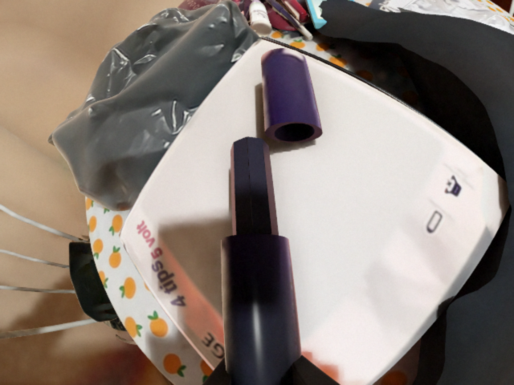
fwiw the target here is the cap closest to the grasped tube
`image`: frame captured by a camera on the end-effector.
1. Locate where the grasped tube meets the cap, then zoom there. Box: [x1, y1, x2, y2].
[170, 120, 370, 320]
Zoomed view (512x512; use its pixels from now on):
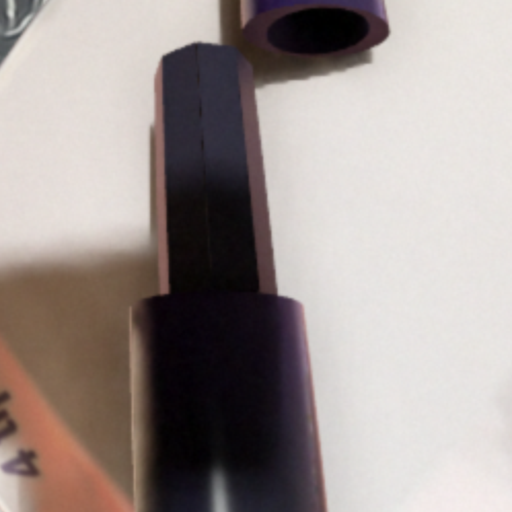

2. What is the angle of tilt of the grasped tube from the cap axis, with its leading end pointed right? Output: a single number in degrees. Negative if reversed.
-2

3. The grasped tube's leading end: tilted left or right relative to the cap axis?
Left

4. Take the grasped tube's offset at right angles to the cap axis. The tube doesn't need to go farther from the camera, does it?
No, it doesn't.

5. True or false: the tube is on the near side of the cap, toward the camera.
False

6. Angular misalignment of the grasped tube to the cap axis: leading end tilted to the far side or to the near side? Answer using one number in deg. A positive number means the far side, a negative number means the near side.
12

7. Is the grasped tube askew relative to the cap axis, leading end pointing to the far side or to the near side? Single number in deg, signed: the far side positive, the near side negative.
12

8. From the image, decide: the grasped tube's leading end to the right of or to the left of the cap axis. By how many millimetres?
Left, 16 mm

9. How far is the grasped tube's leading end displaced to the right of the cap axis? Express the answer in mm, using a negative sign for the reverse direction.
-16
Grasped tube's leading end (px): (202, 71)
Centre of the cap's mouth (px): (317, 32)
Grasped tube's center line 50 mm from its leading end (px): (228, 450)
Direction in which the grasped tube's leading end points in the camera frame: [-0.07, -0.90, 0.43]
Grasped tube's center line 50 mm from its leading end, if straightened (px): (219, 443)
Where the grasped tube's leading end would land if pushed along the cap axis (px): (202, 47)
